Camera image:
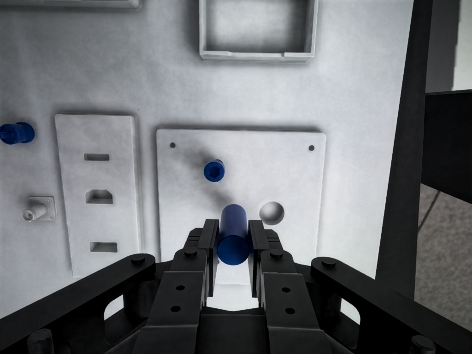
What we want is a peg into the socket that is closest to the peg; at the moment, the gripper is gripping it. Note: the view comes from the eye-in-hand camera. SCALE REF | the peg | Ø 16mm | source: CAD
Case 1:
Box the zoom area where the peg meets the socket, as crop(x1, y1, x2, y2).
crop(140, 120, 310, 290)
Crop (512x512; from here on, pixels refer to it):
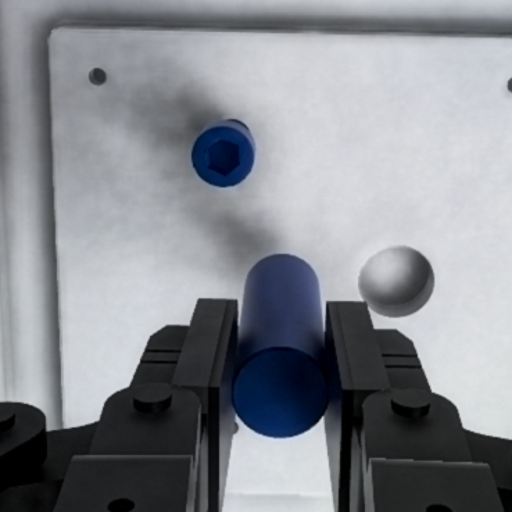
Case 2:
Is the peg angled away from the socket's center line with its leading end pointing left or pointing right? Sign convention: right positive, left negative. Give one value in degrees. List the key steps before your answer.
Leading end at (282, 288)
30 mm back along its center line: (281, 346)
If it were straight, that would be at (279, 347)
The difference has a component of 2.1 px right
At about 5.51 px/mm, that's 2.1 / 5.51 = 0.4 mm
Its rear end leans asin(0.4 / 30) = 1° that way, so its leading end points left
Answer: -1
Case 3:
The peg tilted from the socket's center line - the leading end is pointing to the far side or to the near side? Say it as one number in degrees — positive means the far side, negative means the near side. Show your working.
If it were straight, the peg would be seen about 20° from end-on
It's seen about 20° from end-on
Its rear end leans 20 - 20 = 0°
Answer: 0
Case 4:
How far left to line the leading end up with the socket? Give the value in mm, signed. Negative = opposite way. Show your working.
Leading end at (282, 288), socket at (395, 281)
Gap along the axis ≈ 12.2 mm
Pushed straight in, it lands at (283, 269)
Its miss has a component of 110.4 px left
Scale that way ≈ 4.41 px/mm
Offset = 110.4 / 4.41 = 25.0 mm
Answer: -25.0
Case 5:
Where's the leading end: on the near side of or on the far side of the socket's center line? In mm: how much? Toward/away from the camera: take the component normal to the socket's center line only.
near side, 6.2 mm
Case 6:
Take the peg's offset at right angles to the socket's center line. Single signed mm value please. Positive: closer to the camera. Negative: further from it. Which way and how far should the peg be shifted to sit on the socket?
-6.2
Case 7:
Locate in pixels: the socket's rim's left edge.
(358, 286)
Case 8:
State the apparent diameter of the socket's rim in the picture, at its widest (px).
76 px
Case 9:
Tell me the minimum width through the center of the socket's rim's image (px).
71 px
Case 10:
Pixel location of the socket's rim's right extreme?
(434, 277)
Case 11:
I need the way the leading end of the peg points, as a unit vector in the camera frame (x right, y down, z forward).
[0.00, -0.22, 0.98]
